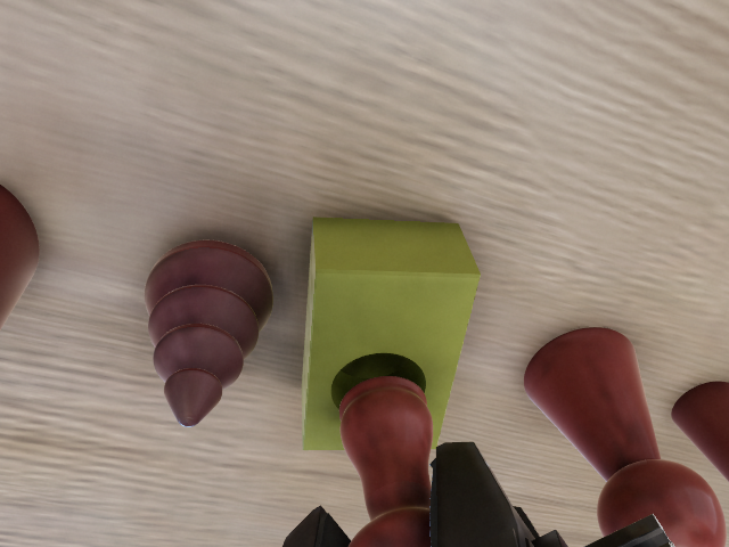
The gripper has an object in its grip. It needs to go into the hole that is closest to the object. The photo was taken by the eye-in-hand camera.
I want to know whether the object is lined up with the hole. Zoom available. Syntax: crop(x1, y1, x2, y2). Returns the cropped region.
crop(190, 217, 520, 547)
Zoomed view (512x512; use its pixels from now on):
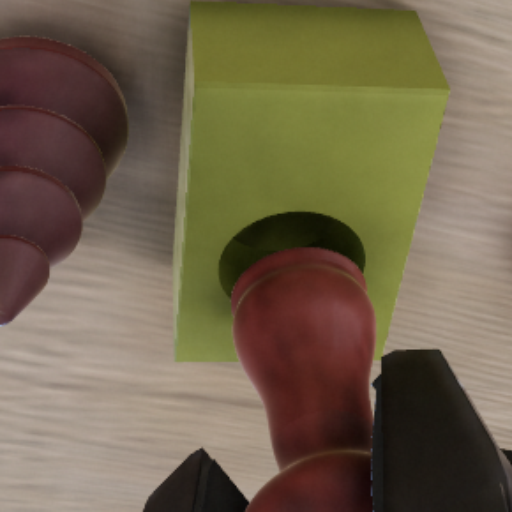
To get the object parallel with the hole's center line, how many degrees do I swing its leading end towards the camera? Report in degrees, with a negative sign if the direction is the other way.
1
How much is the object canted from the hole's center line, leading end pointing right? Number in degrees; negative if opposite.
-1
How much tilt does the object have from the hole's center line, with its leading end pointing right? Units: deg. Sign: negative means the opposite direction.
-1
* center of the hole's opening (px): (292, 267)
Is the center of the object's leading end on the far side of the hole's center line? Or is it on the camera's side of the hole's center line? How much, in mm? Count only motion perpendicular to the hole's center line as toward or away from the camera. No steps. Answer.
far side, 4.6 mm
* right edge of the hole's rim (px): (365, 255)
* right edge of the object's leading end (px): (365, 283)
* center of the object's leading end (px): (298, 295)
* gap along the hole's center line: 2.6 mm
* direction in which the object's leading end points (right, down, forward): [-0.10, -0.55, 0.83]
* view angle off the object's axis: 46°
